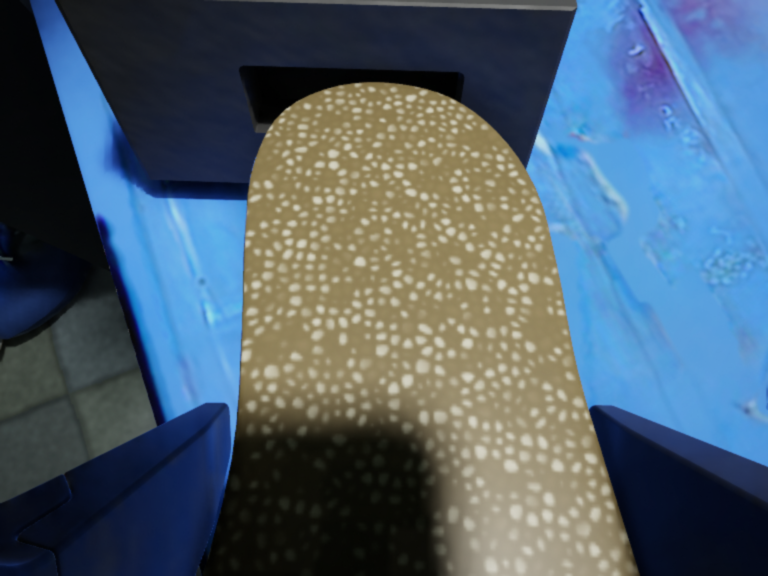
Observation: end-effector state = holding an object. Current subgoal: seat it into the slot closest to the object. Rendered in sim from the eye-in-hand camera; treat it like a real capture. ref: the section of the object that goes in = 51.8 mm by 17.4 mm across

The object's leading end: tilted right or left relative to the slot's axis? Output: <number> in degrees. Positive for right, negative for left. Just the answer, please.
-1
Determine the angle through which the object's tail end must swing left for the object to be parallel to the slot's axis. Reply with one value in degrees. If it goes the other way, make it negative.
+1
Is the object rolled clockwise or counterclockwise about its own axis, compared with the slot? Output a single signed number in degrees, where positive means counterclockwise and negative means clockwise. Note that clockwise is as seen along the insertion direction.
-3
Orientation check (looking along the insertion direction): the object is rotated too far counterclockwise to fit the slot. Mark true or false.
False
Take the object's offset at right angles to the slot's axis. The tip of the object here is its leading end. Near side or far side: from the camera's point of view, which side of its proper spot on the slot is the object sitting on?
Near side
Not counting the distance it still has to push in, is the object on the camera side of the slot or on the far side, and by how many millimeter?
On the camera side, 2.9 mm.
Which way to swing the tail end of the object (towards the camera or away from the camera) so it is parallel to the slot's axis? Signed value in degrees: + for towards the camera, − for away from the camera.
0
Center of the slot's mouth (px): (352,104)
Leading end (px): (384,107)
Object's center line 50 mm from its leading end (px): (381,267)
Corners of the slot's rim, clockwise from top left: (237,65), (465,72), (455,139), (254,132)
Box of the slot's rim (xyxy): [237, 65, 465, 139]
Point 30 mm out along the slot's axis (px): (344,191)
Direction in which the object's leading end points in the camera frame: [0.02, -0.86, 0.51]
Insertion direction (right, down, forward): [0.04, -0.86, 0.51]
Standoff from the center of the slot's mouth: 0.32 cm
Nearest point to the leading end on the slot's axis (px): (352,112)
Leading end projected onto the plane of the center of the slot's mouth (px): (385,99)
